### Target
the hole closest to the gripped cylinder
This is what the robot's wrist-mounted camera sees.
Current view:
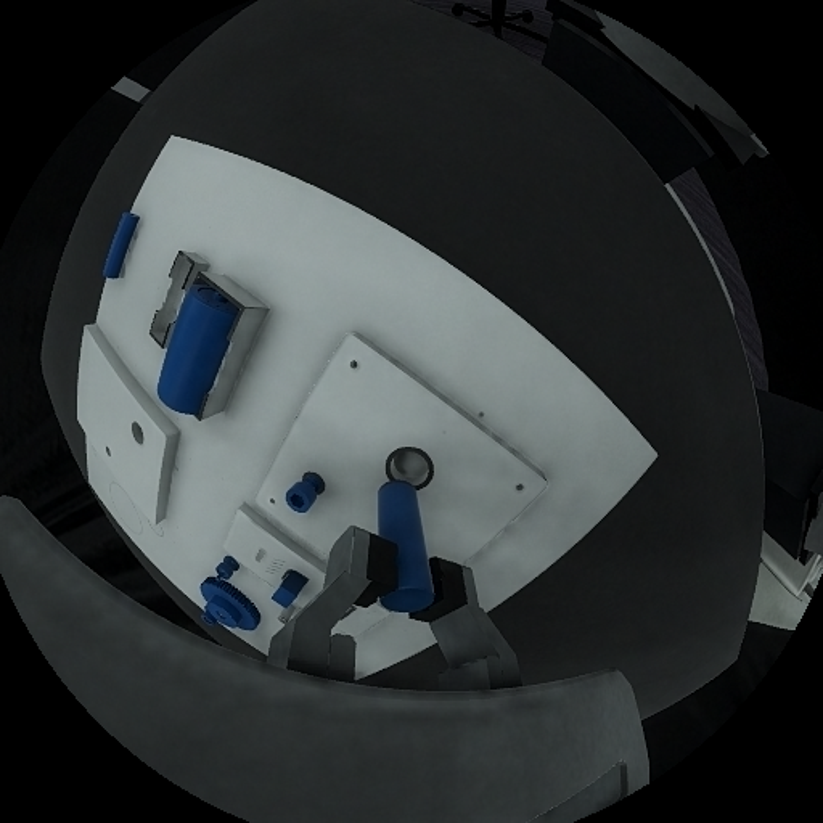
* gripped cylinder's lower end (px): (397, 494)
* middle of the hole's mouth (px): (409, 469)
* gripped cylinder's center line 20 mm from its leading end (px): (399, 530)
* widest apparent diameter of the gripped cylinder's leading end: 39 px
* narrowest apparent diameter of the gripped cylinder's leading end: 29 px
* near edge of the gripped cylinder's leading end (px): (402, 479)
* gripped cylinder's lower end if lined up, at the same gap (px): (404, 484)
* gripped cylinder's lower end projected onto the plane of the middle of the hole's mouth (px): (402, 478)
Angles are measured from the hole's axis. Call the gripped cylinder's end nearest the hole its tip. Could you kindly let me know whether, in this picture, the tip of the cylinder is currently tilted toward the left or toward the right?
The tip is tilted toward the left.
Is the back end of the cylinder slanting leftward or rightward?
It slants rightward.
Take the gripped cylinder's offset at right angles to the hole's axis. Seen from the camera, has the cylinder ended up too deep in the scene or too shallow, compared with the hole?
Too deep
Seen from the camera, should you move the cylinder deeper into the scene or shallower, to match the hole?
Shallower
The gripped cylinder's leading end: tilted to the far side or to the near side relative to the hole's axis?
near side
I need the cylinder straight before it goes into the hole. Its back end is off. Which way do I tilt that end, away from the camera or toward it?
Toward the camera.
